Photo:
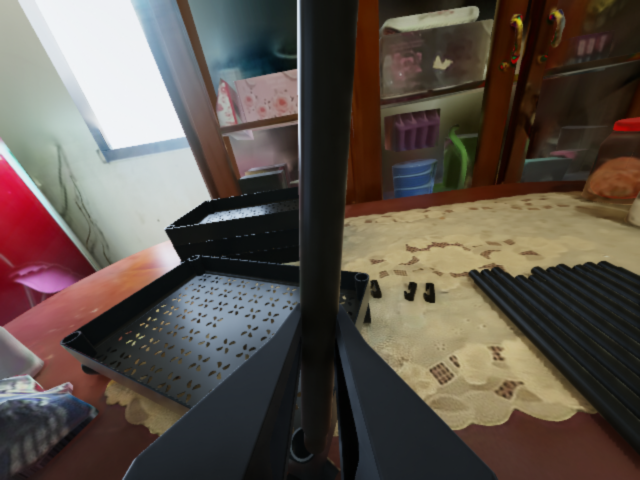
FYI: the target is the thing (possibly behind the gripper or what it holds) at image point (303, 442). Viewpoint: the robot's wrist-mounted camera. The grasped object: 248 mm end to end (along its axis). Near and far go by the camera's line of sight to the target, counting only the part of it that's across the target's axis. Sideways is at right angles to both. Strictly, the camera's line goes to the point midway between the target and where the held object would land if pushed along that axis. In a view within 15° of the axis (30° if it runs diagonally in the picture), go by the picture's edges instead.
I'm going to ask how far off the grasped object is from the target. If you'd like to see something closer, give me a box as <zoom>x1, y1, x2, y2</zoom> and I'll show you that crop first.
<zoom>260, 370, 370, 480</zoom>
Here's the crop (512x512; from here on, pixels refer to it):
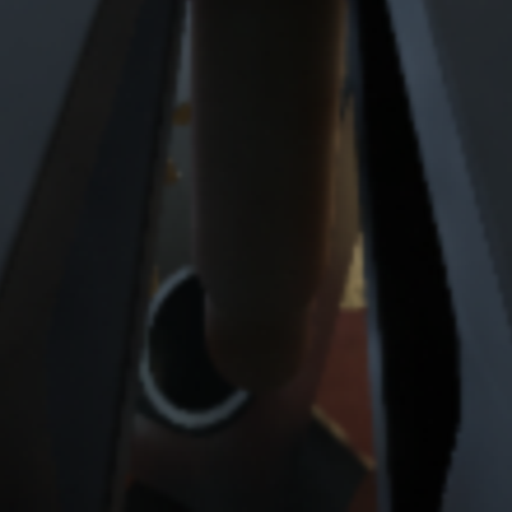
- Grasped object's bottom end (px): (258, 328)
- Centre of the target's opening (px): (202, 338)
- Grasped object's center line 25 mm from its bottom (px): (262, 199)
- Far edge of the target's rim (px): (184, 281)
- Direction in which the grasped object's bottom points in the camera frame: [-0.02, 0.93, 0.36]
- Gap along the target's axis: 7.0 mm
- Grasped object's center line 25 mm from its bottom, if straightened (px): (226, 226)
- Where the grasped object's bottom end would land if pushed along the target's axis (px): (267, 354)
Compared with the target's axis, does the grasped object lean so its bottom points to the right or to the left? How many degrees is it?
11° left
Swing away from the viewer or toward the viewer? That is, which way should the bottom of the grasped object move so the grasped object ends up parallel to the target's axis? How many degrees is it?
1° away
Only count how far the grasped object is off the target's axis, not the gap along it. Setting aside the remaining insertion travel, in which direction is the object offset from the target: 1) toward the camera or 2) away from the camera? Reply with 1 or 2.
1
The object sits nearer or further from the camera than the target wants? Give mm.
Nearer, 5.6 mm.
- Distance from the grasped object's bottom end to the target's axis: 8.9 mm
